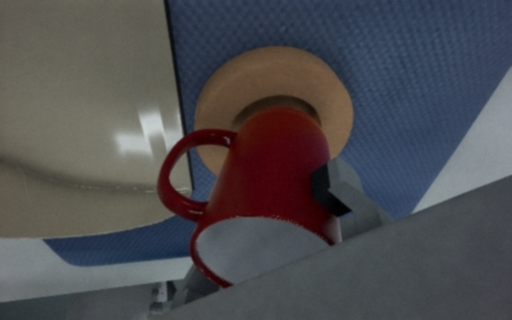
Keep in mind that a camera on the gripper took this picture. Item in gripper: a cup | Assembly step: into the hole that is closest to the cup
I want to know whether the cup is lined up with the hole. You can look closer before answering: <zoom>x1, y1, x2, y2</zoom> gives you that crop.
<zoom>190, 20, 470, 300</zoom>
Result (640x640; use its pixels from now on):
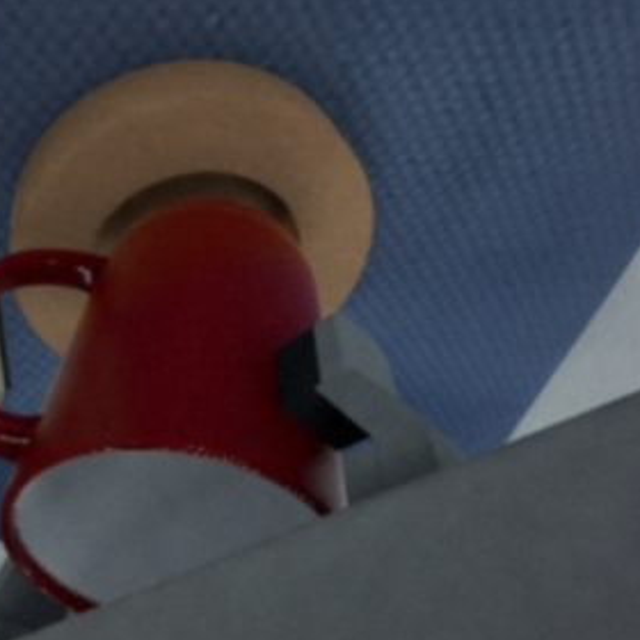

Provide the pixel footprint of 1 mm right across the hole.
3.1

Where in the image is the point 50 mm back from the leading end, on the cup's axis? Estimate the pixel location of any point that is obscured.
x=192, y=397

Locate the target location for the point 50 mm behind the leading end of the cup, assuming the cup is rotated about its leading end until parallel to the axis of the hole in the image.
x=246, y=407

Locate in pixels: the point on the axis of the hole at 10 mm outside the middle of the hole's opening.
x=200, y=287

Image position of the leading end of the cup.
x=208, y=283

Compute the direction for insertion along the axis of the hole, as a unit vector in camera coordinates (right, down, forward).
[-0.12, -0.67, 0.73]

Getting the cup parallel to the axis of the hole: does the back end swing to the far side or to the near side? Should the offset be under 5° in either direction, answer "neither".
Far side

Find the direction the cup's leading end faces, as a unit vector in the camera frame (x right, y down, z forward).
[0.15, -0.62, 0.77]

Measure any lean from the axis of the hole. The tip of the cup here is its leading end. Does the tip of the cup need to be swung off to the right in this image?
No.

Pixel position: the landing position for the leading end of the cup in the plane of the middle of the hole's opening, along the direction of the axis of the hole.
x=203, y=266

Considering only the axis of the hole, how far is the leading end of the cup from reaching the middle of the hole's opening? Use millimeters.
8.6 mm

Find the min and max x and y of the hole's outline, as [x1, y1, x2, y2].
[86, 171, 299, 344]

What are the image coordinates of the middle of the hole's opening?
x=194, y=268

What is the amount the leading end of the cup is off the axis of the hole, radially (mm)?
2.8 mm
